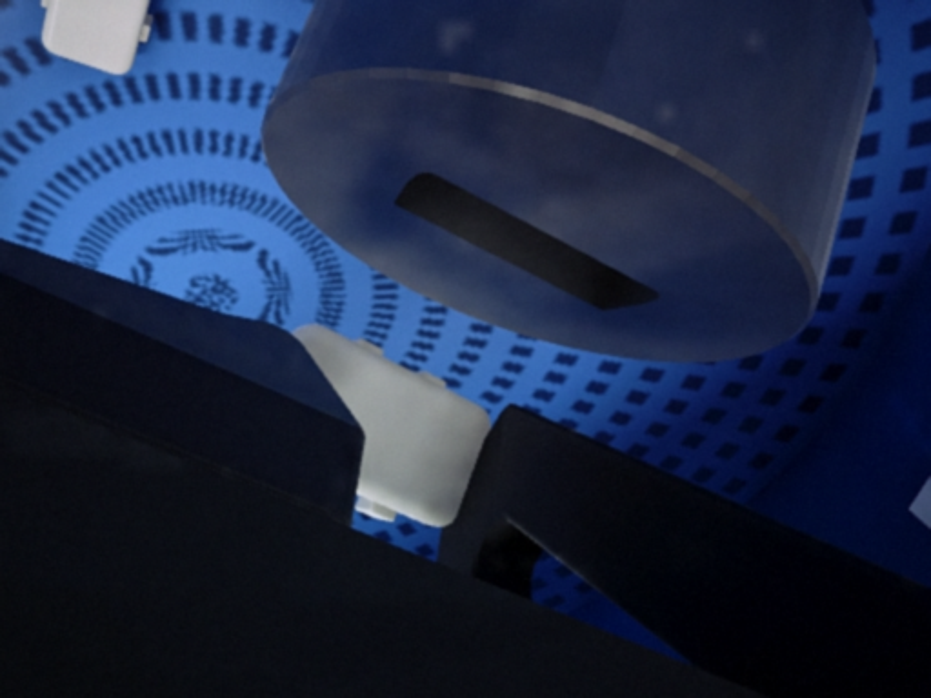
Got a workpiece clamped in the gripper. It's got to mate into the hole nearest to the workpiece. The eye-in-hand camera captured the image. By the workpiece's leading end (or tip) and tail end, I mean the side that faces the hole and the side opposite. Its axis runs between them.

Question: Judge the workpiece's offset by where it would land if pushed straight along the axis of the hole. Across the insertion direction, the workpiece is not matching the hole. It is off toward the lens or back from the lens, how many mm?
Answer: Back from the lens, 7.8 mm.
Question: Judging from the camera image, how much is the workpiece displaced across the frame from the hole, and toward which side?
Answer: 8.5 mm toward the left
